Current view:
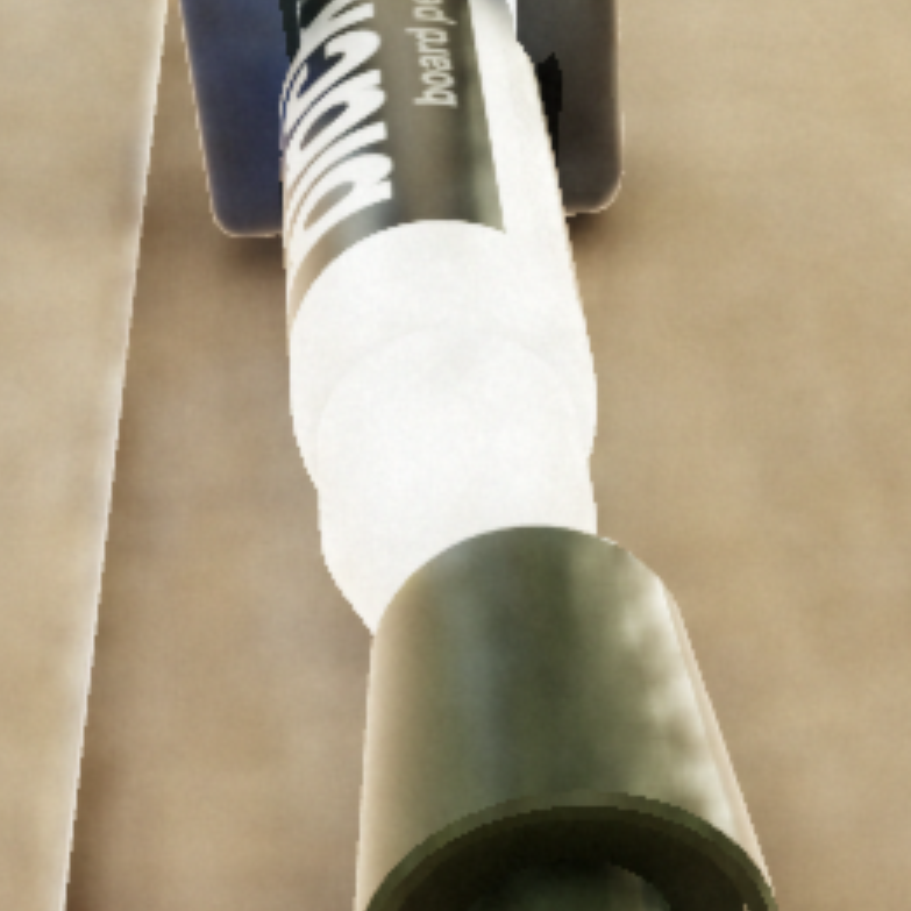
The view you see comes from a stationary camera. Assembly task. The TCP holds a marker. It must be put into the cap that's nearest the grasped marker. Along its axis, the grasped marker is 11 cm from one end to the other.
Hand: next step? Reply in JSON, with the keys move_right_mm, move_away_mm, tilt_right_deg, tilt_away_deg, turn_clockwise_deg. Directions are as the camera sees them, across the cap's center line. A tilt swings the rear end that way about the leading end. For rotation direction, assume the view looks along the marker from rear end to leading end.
{"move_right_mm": 2.7, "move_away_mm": -0.2, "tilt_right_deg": 0, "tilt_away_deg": 0, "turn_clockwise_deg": 0}
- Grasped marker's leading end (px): (471, 637)
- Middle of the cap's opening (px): (528, 656)
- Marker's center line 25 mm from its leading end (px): (443, 388)
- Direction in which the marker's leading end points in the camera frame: [0.11, 0.62, -0.78]
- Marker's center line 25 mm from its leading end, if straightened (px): (445, 385)
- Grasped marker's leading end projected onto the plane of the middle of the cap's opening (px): (474, 664)
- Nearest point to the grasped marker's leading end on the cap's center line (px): (524, 628)
